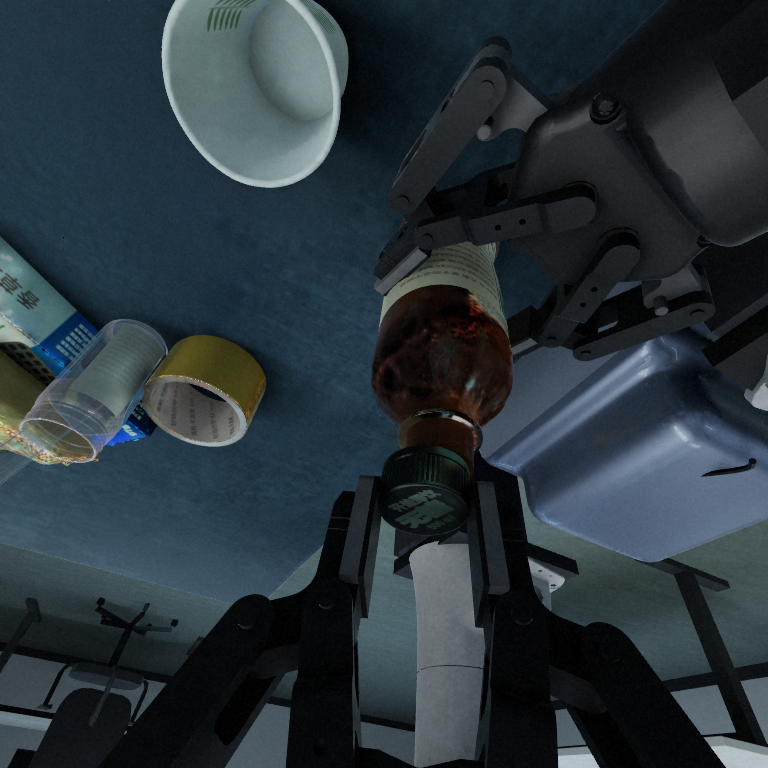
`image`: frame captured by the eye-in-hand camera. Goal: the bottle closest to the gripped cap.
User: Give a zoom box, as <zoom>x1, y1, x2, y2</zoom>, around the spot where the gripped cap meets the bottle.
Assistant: <zoom>340, 380, 520, 560</zoom>
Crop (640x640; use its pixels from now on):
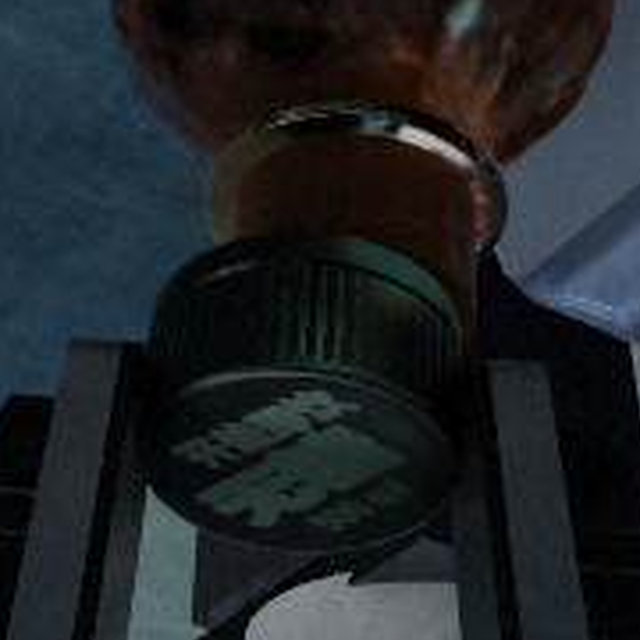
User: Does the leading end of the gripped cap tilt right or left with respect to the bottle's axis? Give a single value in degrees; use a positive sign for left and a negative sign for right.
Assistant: 0
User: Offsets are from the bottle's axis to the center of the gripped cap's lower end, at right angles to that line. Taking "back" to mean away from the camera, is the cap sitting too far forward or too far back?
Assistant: too far forward
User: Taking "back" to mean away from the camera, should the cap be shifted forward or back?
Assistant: back
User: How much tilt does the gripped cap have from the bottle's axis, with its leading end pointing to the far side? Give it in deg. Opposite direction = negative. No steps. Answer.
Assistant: 4
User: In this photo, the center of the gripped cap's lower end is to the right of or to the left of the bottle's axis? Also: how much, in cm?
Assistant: Left, 0.5 cm
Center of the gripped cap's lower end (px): [303, 333]
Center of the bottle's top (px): [351, 319]
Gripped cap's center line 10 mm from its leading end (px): [302, 417]
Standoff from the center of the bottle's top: 0.3 cm
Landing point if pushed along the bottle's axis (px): [304, 306]
